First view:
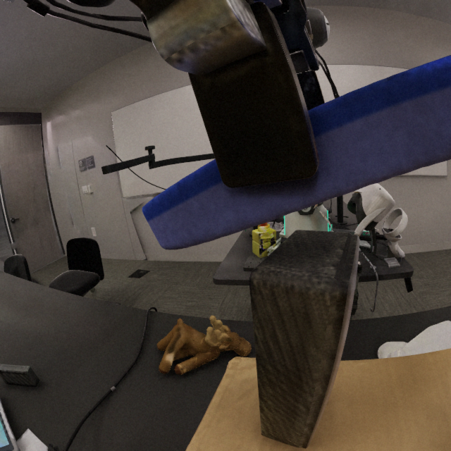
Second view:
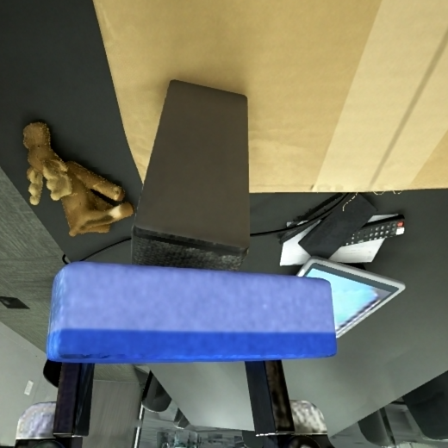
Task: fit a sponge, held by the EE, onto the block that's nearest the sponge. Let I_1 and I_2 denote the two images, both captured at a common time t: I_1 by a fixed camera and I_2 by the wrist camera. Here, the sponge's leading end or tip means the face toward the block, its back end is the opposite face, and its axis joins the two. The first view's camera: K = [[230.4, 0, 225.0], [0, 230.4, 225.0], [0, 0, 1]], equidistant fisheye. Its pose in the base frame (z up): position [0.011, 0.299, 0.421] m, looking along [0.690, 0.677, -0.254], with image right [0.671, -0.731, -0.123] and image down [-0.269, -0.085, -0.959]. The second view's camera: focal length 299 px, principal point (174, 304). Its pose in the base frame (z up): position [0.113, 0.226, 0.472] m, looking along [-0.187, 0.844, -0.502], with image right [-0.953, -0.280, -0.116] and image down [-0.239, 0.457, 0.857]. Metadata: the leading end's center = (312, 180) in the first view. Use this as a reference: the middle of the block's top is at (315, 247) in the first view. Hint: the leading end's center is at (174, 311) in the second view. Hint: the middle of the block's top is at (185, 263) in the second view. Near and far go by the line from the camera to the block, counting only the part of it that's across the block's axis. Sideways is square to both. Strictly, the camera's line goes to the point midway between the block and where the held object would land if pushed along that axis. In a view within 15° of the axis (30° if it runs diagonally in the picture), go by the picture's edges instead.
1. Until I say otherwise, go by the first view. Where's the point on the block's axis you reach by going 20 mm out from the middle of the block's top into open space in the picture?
(314, 194)
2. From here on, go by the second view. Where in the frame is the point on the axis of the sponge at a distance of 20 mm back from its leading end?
(174, 361)
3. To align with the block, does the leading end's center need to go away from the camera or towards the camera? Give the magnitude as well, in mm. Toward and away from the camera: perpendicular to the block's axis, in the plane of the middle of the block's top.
0 mm
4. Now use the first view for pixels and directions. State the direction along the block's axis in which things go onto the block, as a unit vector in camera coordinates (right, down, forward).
[0.12, 0.96, 0.25]
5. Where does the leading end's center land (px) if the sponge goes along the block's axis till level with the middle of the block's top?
(315, 245)
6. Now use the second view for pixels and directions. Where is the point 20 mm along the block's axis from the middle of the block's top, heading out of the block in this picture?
(180, 301)
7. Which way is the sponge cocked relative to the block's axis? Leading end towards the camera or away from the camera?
Towards
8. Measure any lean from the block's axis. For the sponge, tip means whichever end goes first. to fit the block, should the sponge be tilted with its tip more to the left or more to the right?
right
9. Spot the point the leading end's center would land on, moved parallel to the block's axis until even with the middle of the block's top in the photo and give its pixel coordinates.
(181, 263)
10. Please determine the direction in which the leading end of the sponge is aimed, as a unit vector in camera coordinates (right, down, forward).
[0.00, -0.98, 0.21]
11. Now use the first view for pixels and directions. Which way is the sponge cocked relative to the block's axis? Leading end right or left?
Right
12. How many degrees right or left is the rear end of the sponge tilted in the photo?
18.9° left.
